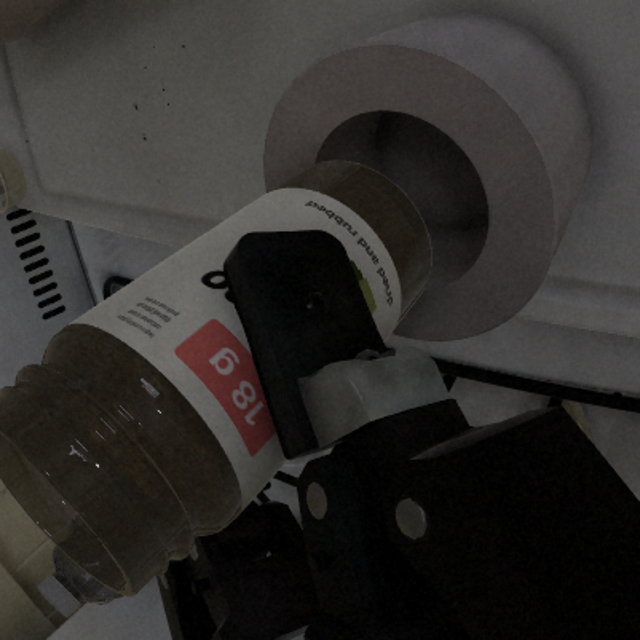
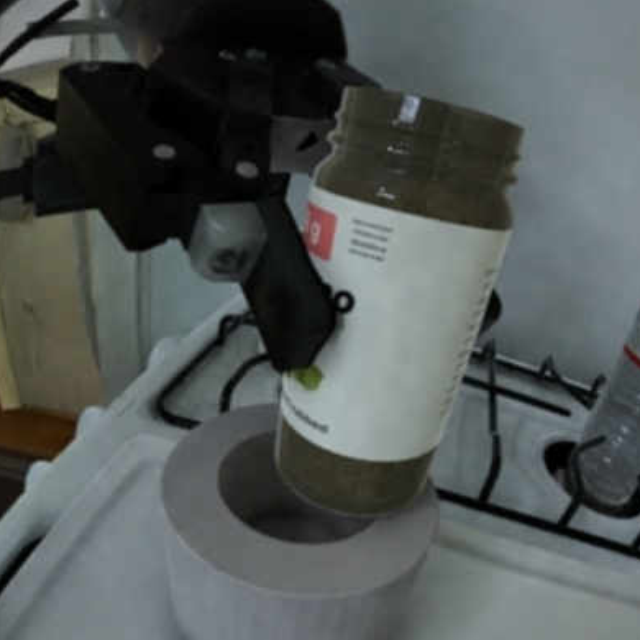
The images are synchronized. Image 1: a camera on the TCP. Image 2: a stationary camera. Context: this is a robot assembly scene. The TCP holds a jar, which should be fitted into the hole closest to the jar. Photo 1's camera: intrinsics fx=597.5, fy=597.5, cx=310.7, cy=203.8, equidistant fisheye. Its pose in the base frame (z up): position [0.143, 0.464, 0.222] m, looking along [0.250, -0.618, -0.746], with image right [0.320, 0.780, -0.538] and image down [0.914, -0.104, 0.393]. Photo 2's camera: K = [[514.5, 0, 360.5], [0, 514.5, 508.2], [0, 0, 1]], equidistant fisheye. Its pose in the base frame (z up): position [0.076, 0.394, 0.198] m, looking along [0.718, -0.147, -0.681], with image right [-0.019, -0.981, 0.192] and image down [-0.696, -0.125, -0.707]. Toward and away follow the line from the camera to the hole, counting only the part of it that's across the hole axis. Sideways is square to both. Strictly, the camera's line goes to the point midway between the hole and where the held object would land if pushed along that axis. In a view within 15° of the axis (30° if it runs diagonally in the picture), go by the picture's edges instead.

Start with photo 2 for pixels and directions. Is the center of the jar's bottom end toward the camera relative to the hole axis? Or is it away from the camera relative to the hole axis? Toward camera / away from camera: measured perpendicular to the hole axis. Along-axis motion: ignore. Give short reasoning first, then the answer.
Photo 2: leading end at [350, 466], hole at [302, 479]
Photo 1: leading end at [355, 238], hole at [395, 205]
Let g be the gap along the axis, d the offset away from photo 2's camera, and s the offset to the right in photo 2
s ≈ 12.8 mm
In photo 2 it looks 6.2 mm out along the axis: 0.75 g + 0.66 d - 0.04 s = 6.2
In photo 1 it looks -0.6 mm across the axis (down is positive): 0.81 d - 0.58 s = -0.6
Solving: g = 1.5 mm, d = 8.4 mm
Final answer: Away

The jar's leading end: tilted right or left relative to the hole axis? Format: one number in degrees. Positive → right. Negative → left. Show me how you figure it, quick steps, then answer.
Leading end at [350, 466]
50 mm back along its center line: [386, 310]
If it were straight, that would be at [387, 310]
The difference has a component of 1.1 px left
At about 4.12 px/mm, that's 1.1 / 4.12 = 0.3 mm
Its tail end leans asin(0.3 / 50) = 0° that way
Final answer: 0
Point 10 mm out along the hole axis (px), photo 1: [376, 222]
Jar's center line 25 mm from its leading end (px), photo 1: [304, 285]
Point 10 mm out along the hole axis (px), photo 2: [307, 452]
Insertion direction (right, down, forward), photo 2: [-0.19, 0.71, 0.68]
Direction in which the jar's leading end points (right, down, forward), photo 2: [-0.19, 0.71, 0.68]
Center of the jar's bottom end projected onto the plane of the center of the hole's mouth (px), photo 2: [349, 470]
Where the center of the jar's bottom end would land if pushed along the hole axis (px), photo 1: [358, 235]
